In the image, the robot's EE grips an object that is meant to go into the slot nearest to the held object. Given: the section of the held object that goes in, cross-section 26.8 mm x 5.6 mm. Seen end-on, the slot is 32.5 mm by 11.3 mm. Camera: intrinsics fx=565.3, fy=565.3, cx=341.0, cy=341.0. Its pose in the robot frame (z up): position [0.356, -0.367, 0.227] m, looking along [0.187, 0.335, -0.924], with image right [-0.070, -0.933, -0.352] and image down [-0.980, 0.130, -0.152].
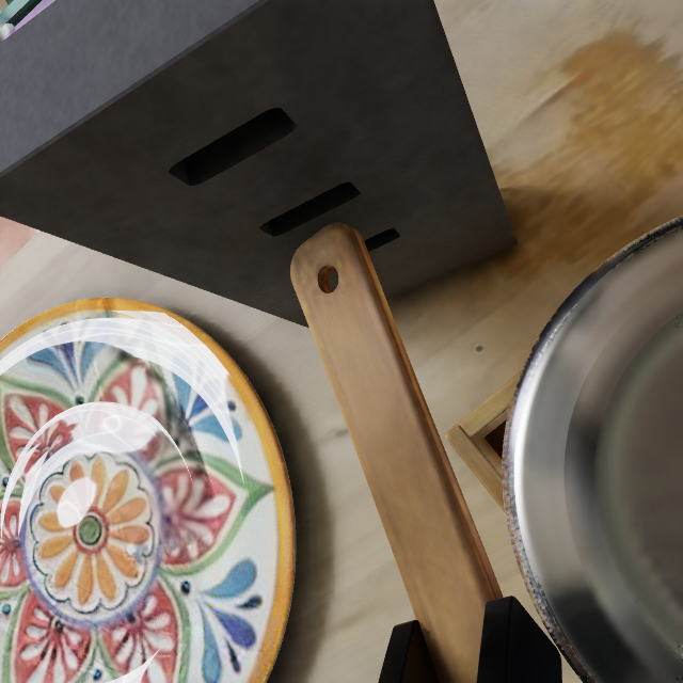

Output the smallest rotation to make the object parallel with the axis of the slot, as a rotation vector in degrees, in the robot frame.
[0, -2, -4]
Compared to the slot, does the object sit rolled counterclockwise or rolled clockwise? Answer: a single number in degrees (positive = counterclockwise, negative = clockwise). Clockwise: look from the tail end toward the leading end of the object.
15
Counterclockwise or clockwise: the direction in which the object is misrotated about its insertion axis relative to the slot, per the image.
counterclockwise
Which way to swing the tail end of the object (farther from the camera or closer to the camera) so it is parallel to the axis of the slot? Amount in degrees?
farther, 3°
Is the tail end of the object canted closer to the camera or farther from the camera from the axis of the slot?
closer
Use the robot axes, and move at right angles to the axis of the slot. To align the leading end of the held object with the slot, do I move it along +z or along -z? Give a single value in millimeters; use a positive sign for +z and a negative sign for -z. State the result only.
0.7
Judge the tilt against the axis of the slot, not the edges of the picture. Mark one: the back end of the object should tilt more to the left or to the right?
left
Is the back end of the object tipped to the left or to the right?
right
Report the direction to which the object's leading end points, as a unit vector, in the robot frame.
[0.95, 0.30, -0.03]
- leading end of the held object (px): (317, 238)
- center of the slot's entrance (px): (309, 210)
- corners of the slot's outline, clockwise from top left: (256, 227), (348, 180), (362, 194), (274, 238)
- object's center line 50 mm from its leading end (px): (374, 386)
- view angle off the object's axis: 62°
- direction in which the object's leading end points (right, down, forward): [-0.33, -0.89, 0.31]
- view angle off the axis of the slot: 62°
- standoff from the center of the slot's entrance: 9.3 mm
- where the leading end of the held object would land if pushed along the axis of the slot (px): (309, 212)
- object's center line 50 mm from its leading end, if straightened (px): (365, 391)
